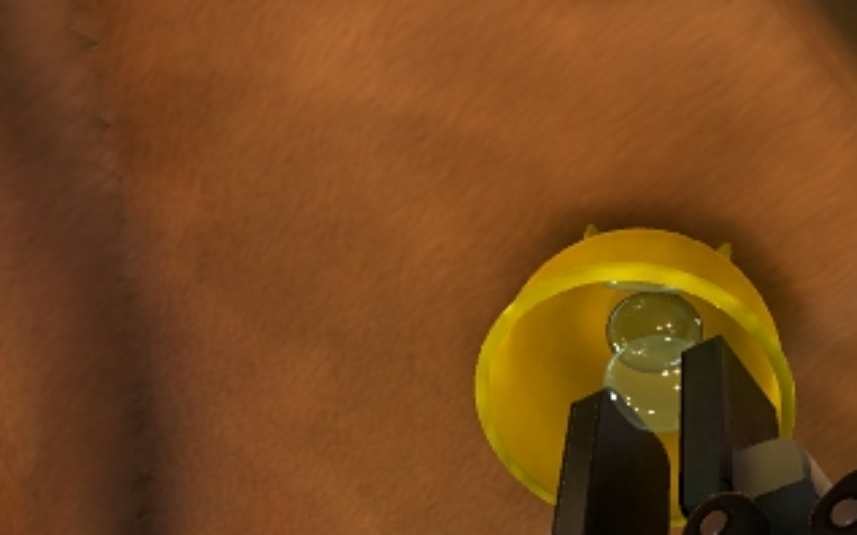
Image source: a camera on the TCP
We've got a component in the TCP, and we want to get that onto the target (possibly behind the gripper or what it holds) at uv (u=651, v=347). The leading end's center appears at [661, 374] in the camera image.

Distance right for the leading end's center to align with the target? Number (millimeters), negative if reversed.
-2.7
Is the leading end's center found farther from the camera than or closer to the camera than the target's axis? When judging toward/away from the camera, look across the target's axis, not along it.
closer
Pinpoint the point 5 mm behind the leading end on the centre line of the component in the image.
[659, 392]
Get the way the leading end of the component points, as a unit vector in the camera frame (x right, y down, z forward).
[0.08, -0.46, 0.88]
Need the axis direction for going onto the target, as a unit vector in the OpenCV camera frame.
[0.09, -0.42, 0.90]
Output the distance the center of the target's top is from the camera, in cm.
20.3 cm
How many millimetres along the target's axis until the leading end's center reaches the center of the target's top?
21.3 mm
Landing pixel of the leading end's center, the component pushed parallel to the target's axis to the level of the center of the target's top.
[670, 311]
